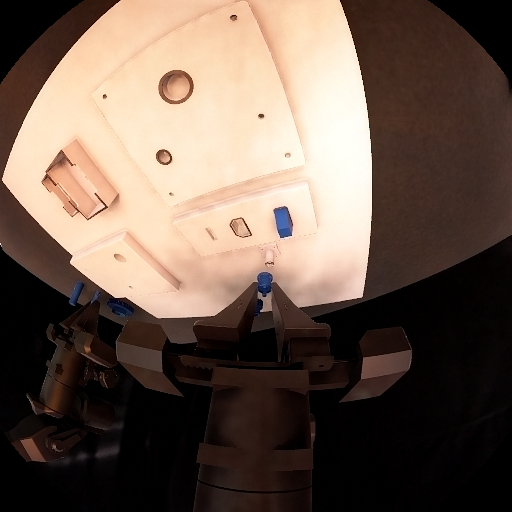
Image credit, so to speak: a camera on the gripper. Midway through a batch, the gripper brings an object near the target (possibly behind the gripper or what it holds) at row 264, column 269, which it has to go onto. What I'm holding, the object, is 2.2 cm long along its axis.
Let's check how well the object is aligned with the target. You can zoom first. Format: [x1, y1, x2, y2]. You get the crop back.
[220, 240, 320, 340]
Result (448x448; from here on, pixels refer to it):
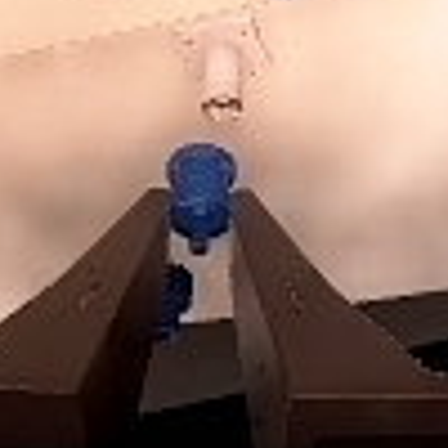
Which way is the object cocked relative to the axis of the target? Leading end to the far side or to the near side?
far side
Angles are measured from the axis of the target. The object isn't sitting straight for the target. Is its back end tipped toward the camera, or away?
Toward
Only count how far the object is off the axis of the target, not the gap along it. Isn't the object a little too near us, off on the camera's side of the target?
No
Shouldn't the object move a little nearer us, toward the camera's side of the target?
Yes
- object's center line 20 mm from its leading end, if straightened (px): [199, 251]
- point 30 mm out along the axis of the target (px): [221, 236]
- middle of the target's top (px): [223, 110]
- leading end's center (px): [201, 165]
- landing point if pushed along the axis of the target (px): [203, 120]
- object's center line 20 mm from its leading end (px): [199, 243]
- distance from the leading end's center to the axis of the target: 5.7 mm
